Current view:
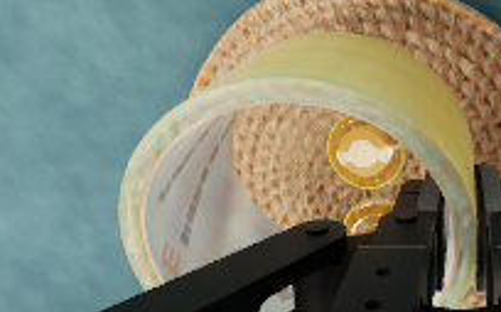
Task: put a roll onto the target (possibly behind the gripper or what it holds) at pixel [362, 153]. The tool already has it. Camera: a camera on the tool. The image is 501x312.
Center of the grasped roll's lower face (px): (346, 158)
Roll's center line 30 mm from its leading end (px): (325, 201)
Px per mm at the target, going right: 2.6
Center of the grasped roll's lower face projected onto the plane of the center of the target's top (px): (357, 150)

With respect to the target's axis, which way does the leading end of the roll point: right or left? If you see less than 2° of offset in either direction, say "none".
Left

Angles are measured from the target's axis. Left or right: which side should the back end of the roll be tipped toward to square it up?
Left

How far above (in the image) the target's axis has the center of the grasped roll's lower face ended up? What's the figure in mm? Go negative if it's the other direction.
0.7

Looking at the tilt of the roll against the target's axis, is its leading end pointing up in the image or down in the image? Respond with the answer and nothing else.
Up
